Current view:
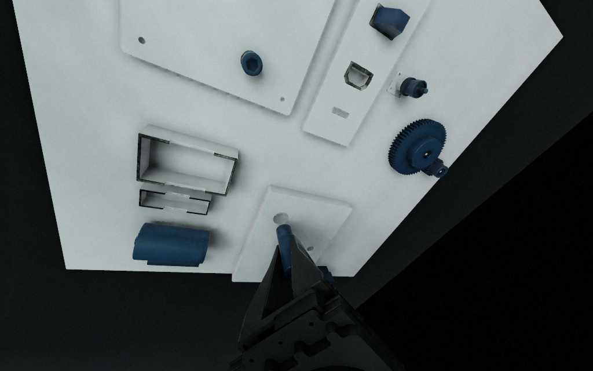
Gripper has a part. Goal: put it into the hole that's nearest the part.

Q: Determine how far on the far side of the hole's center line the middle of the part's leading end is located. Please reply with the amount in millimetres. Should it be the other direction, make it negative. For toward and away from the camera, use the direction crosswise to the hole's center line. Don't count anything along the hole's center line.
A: 1.6
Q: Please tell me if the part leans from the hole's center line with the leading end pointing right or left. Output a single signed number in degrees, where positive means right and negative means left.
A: 0
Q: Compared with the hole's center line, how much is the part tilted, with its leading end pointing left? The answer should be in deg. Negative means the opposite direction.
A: 0
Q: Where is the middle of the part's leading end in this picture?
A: [283, 229]
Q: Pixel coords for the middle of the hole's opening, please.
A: [280, 218]
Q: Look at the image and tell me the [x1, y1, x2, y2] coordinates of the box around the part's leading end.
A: [275, 223, 291, 235]
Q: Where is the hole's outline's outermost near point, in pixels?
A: [279, 212]
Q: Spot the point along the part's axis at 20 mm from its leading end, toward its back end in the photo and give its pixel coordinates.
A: [287, 244]
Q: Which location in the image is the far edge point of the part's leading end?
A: [284, 234]
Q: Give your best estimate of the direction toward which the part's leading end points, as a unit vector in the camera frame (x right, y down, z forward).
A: [-0.23, -0.53, 0.82]
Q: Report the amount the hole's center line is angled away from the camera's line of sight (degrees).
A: 45
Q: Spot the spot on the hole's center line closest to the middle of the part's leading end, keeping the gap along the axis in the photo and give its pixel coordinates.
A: [283, 228]
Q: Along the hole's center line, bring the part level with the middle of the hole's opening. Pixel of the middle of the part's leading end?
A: [281, 219]
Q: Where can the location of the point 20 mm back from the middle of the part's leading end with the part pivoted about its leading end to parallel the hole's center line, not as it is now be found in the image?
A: [287, 245]
